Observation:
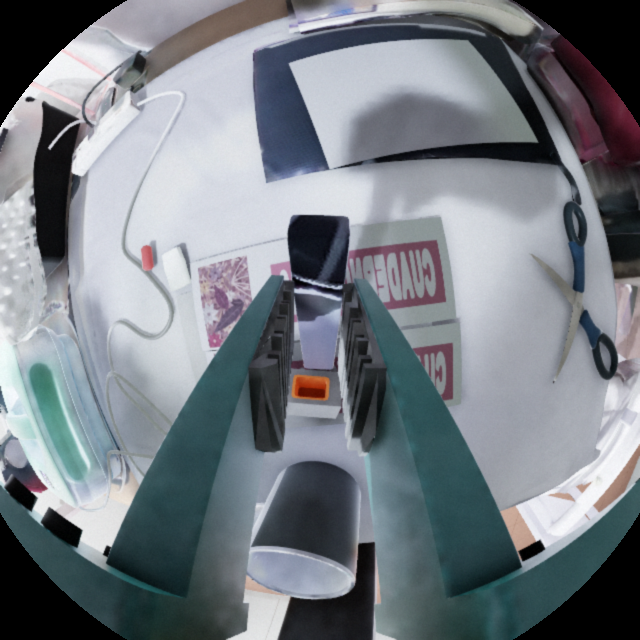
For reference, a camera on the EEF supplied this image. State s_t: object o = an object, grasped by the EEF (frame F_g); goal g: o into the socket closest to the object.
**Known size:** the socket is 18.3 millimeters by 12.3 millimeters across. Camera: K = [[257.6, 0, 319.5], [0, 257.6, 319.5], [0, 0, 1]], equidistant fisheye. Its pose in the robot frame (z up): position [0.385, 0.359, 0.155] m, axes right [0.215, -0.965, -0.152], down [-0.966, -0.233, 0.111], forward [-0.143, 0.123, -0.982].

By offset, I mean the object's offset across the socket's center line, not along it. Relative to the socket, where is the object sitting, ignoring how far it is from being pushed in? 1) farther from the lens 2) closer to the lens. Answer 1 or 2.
1
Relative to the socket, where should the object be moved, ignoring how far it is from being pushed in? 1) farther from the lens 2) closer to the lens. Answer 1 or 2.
2
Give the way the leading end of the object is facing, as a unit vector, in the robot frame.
[-0.62, -0.01, -0.78]
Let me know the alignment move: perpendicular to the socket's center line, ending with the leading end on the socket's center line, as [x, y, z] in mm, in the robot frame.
[-8.8, 1.7, 7.1]
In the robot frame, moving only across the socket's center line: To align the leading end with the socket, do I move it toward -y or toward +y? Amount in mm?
+y, 1.7 mm
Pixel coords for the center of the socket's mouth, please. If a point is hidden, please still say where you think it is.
(310, 387)
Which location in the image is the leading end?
(318, 361)
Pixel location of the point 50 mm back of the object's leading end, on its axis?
(318, 311)
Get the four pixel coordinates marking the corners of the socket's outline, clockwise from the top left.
(296, 376), (326, 378), (325, 398), (294, 396)
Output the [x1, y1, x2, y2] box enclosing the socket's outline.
[294, 376, 326, 398]
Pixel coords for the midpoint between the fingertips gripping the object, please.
(317, 314)
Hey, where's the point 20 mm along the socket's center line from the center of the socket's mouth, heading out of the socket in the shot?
(310, 376)
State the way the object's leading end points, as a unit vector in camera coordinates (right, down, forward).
[0.00, 0.51, 0.86]
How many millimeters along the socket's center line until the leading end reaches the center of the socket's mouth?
16.1 mm
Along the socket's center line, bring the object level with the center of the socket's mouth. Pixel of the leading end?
(318, 371)
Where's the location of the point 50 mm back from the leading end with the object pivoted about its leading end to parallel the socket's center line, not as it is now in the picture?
(320, 311)
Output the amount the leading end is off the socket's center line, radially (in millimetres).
11.5 mm
